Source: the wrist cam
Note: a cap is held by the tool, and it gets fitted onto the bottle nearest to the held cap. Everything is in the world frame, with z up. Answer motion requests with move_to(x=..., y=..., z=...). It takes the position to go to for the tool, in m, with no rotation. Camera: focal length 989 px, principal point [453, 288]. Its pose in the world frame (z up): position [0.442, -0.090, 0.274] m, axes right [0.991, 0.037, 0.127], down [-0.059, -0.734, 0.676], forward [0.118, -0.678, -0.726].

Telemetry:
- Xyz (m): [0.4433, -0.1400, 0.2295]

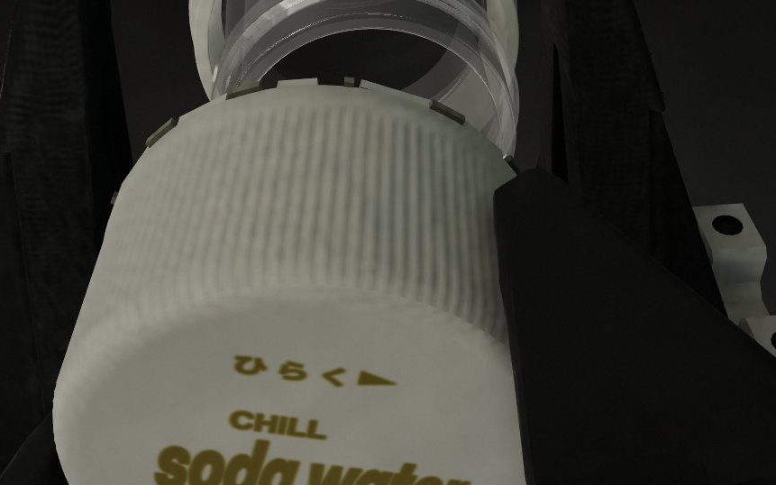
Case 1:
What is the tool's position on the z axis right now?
0.2295 m
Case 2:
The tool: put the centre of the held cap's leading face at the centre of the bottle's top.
move_to(x=0.4470, y=-0.1406, z=0.2148)
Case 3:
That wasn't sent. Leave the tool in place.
move_to(x=0.4433, y=-0.1400, z=0.2295)
